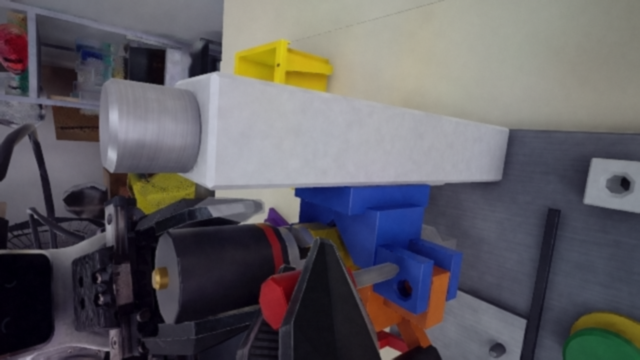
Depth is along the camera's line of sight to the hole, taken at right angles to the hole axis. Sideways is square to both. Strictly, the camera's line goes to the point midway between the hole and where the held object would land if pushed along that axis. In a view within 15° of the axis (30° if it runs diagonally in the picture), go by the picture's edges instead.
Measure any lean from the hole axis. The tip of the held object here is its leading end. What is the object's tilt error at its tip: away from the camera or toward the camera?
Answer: The tip is off by 3° away from the camera.
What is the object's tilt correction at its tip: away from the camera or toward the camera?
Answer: The tip needs 3° toward the camera.
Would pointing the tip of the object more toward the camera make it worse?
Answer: No
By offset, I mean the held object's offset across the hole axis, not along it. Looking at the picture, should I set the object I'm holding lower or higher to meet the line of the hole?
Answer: lower
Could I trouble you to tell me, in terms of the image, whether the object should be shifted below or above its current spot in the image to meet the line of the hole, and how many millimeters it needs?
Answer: Below, 8.6 mm
